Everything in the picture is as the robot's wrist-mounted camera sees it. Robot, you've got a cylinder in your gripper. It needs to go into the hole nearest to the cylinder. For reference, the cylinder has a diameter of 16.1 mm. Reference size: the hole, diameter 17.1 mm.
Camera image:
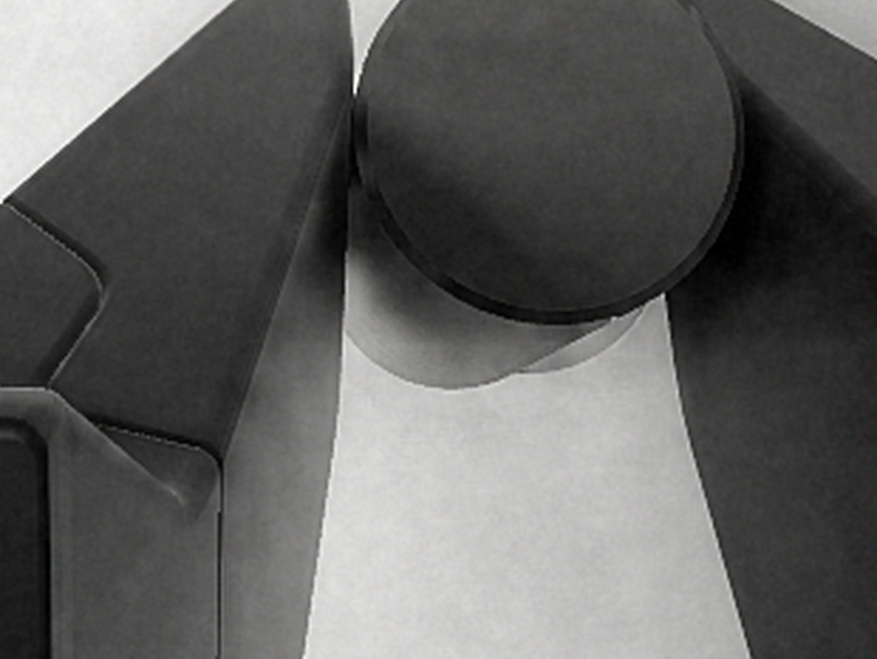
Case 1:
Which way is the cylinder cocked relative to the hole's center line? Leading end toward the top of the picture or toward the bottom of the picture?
down

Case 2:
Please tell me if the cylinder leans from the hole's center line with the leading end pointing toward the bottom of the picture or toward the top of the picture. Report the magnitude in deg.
down, 18°

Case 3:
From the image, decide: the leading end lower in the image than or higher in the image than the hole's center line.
higher
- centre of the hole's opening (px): (530, 243)
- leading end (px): (448, 257)
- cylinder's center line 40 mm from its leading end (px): (523, 158)
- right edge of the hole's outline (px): (660, 243)
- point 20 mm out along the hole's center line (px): (568, 312)
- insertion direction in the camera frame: [0.02, -0.02, 1.00]
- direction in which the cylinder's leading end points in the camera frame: [0.00, 0.29, 0.96]
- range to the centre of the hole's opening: 14.9 cm

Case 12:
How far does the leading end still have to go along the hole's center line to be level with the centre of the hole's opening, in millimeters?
Unclear when looking along the axis: about 0 to 15 mm. A side view would help.
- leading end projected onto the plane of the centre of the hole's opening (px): (438, 230)
